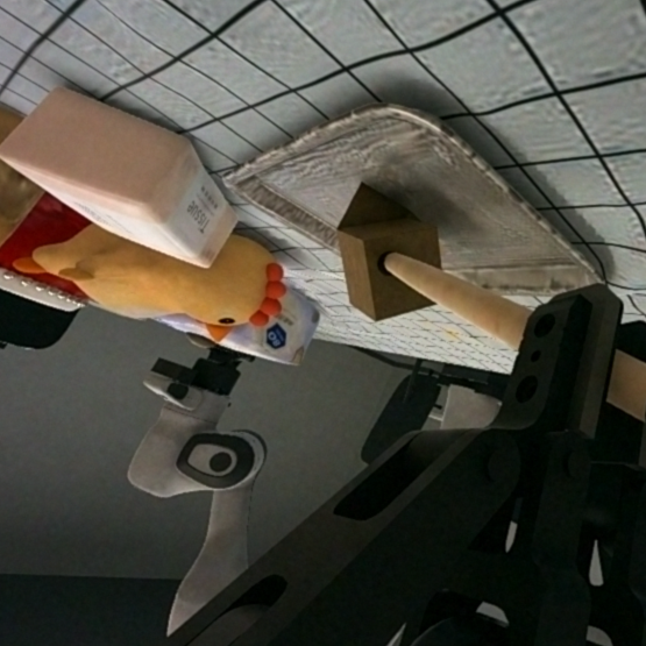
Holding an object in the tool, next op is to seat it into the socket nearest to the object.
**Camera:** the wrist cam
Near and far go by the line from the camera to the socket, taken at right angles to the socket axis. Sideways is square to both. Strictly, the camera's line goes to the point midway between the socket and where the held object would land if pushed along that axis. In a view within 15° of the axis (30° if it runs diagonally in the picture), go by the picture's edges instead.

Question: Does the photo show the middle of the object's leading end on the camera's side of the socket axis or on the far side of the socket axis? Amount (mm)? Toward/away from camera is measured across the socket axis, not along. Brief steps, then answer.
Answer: Leading end at x=394, y=262, socket at x=390, y=263
Gap along the axis ≈ 4.0 mm
Pushed straight in, it lands at x=391, y=260
Its miss has a component of 0.0 px away from the camera
Scale that way ≈ 1.59 px/mm
Offset = 0.0 / 1.59 = 0.0 mm
Answer: 0.0 mm

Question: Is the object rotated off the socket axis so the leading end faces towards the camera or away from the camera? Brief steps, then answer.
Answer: Leading end at x=394, y=262
50 mm back along its center line: x=421, y=276
If it were straight, that would be at x=435, y=281
The difference has a component of 14.4 px towards the camera
At about 1.75 px/mm, that's 14.4 / 1.75 = 8.2 mm
Its back end leans asin(8.2 / 50) = 9° that way, so its leading end points away from the camera
Answer: away
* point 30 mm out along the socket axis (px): x=412, y=274
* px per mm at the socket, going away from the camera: 1.6
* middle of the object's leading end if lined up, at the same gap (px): x=392, y=264
